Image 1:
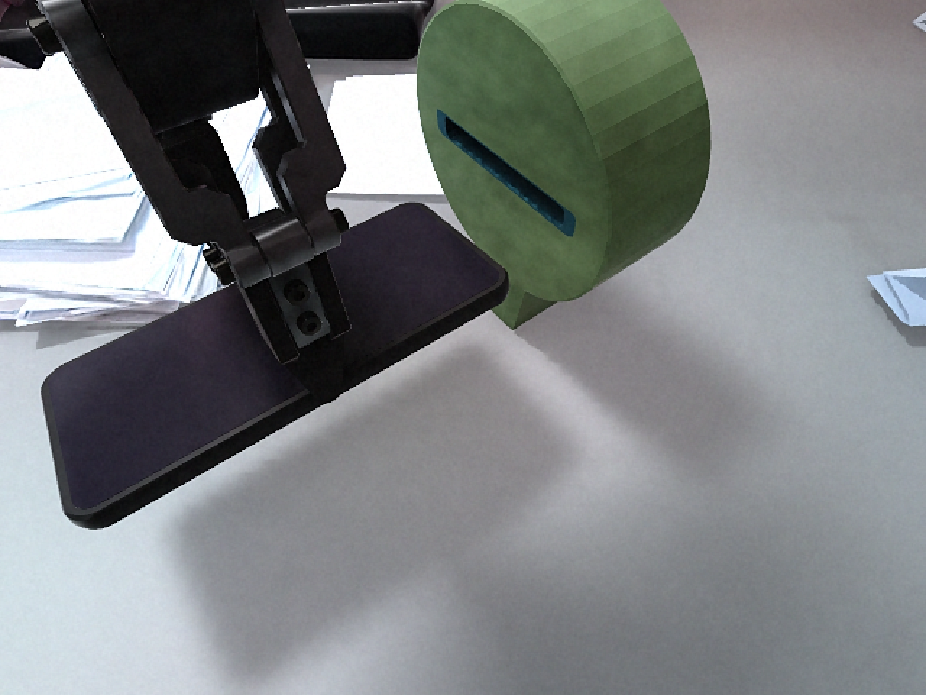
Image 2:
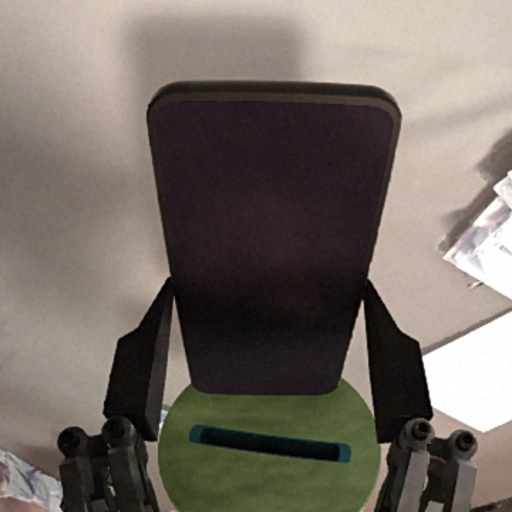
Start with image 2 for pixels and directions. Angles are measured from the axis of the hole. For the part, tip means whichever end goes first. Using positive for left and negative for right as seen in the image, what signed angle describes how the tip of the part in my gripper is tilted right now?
1.6°
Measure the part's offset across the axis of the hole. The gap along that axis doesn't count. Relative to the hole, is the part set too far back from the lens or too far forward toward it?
Too far back from the lens, 20.2 mm.
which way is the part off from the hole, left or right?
left
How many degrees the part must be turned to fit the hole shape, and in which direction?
8.6° clockwise
